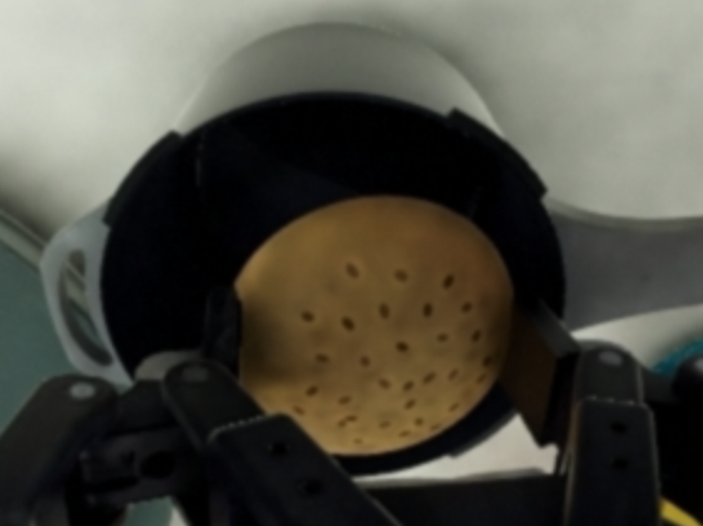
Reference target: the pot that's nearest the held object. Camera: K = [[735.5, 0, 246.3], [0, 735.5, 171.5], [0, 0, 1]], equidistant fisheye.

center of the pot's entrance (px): (331, 319)
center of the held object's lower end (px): (368, 323)
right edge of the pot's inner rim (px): (557, 317)
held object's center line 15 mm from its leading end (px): (376, 364)
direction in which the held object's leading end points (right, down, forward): [0.03, -0.42, 0.91]
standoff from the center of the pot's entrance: 4 mm
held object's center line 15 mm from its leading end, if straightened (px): (369, 364)
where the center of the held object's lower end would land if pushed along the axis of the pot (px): (368, 313)
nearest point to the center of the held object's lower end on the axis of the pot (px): (330, 329)
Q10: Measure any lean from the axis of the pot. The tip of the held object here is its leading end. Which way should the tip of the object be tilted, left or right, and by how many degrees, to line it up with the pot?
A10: Right, 6 degrees
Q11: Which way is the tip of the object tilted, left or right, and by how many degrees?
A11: Left, 6 degrees
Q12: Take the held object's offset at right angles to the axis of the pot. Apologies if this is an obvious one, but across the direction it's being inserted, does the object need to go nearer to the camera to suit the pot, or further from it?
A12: further
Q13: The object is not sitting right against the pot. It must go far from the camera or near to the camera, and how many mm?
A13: Far from the camera, by 2 mm.
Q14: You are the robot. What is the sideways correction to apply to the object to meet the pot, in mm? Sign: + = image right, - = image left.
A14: -9 mm
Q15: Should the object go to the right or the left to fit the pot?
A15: It should go to the left.
